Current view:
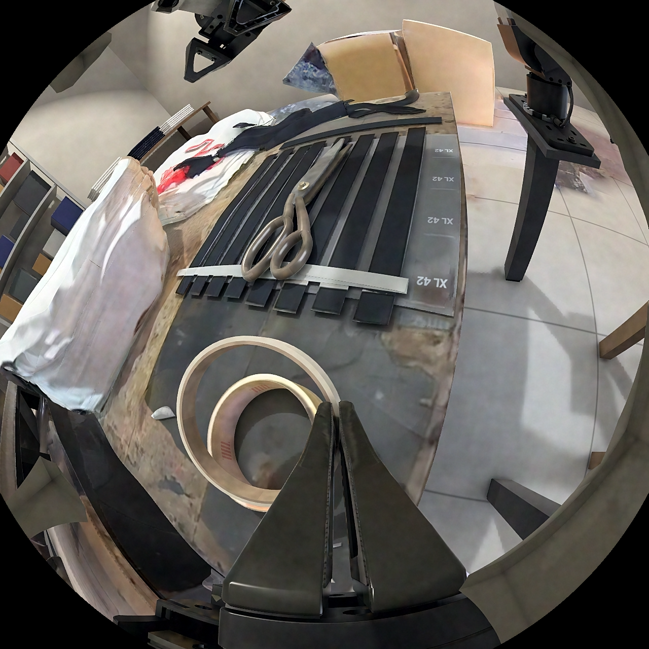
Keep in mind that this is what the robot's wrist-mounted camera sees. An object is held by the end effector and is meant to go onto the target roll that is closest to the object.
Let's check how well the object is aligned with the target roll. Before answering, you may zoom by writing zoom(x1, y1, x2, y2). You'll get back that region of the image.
zoom(140, 260, 470, 590)
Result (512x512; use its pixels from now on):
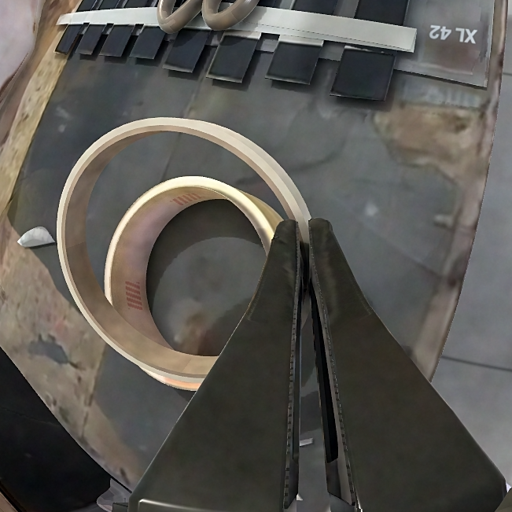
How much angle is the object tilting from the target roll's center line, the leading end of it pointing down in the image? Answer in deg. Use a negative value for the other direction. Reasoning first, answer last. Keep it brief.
Leading end at (183,252)
10 mm back along its center line: (170,261)
If it were straight, that would be at (163,249)
The difference has a component of 11.4 px down in the image
At about 3.23 px/mm, that's 11.4 / 3.23 = 3.5 mm
Its tail end leans asin(3.5 / 10) = 20° that way, so its leading end points up in the image
=> -20
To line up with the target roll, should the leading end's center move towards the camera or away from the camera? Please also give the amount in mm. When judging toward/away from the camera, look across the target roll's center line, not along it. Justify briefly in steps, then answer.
Leading end at (183,252), target roll at (178,283)
Gap along the axis ≈ 25.3 mm
Pushed straight on, it lands at (223,258)
Its miss has a component of 44.3 px towards the camera
Scale that way ≈ 2.11 px/mm
Offset = 44.3 / 2.11 = 21.0 mm
=> away, 21.0 mm
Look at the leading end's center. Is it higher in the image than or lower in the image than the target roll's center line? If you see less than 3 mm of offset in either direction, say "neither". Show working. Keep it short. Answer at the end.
Leading end at (183,252), target roll at (178,283)
Gap along the axis ≈ 25.3 mm
Pushed straight on, it lands at (223,258)
Its miss has a component of 28.4 px up in the image
Scale that way ≈ 2.5 px/mm
Offset = 28.4 / 2.5 = 11.4 mm
=> higher
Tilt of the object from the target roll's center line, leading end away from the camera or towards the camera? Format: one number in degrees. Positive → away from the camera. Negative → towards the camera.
14
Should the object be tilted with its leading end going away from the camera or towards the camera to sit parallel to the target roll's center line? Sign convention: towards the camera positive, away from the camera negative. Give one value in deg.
14
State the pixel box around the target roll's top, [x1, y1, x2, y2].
[103, 175, 283, 389]
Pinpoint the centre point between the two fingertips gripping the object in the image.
(303,233)
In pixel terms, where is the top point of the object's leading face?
(176,119)
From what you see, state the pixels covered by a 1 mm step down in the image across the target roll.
2.4
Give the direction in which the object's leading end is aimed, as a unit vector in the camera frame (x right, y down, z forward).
[0.14, 0.08, 0.99]
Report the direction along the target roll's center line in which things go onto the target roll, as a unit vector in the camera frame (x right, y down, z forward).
[0.39, 0.41, 0.83]
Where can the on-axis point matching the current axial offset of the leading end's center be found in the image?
(134,280)
